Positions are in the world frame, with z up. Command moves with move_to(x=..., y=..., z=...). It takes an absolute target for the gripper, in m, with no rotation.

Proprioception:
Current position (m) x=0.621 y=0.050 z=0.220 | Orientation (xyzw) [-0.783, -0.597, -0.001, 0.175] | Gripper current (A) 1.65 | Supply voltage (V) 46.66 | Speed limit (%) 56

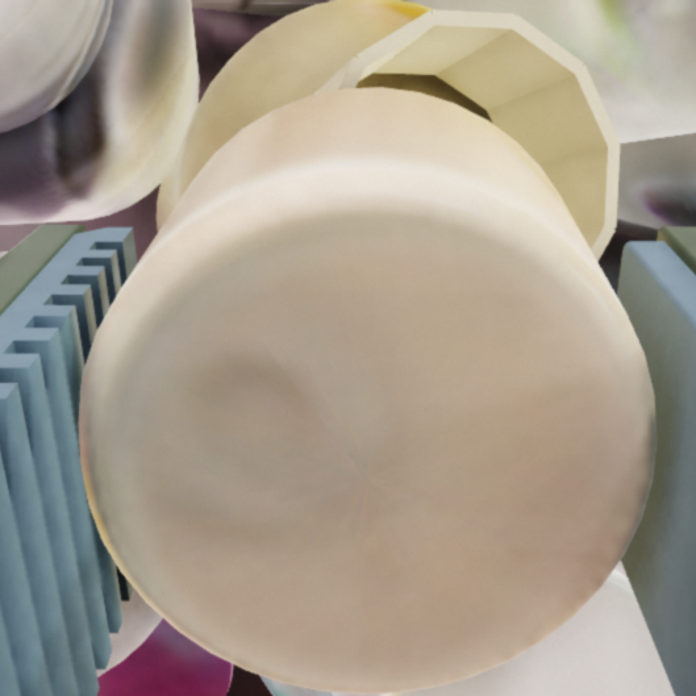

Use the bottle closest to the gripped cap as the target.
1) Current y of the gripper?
0.050 m
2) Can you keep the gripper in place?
move_to(x=0.621, y=0.050, z=0.220)
